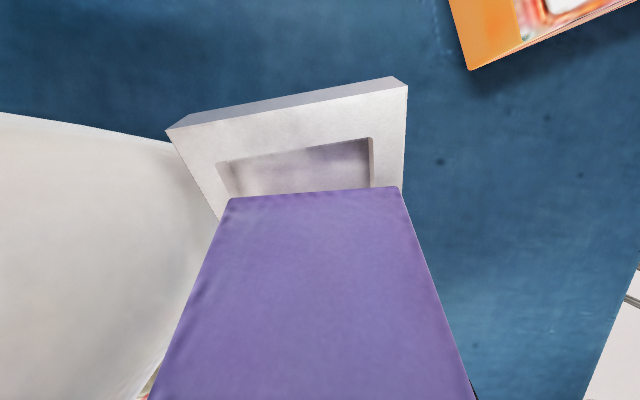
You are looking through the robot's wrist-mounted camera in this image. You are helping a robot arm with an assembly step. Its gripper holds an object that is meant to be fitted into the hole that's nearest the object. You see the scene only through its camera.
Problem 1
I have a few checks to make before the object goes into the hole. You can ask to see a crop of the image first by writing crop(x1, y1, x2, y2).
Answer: crop(120, 0, 490, 370)
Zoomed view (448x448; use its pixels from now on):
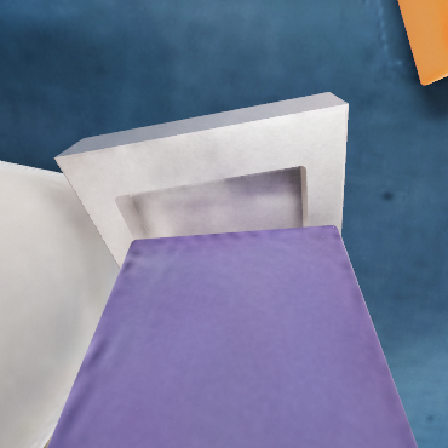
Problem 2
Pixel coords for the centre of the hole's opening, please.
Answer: [226, 258]
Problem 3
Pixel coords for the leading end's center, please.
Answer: [242, 292]
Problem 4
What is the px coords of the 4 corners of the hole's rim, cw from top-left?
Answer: [112, 197], [306, 164], [310, 304], [174, 320]
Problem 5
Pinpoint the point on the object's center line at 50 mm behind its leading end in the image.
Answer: [242, 430]
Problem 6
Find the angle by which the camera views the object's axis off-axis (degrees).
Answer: 54.1°
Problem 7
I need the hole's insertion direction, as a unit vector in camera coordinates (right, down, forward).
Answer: [-0.01, -0.60, 0.80]
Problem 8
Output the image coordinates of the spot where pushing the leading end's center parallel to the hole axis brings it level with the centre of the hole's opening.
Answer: [242, 275]
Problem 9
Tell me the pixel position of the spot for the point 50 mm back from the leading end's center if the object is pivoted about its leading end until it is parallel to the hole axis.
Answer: [244, 423]
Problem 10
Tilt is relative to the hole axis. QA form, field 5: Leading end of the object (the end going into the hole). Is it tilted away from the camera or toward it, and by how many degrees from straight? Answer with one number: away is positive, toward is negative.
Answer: -7.0°
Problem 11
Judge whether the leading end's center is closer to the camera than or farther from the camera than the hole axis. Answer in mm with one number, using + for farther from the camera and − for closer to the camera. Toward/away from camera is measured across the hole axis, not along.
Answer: 10
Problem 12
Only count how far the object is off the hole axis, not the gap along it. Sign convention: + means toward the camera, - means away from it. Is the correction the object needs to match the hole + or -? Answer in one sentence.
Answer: The correction is +.
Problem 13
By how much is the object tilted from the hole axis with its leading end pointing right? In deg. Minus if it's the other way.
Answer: 0.6
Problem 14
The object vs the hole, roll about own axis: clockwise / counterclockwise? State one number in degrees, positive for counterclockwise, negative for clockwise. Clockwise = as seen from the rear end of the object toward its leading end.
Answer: -4.6
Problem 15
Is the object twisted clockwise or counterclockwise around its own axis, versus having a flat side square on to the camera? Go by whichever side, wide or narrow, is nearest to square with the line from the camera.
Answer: counterclockwise
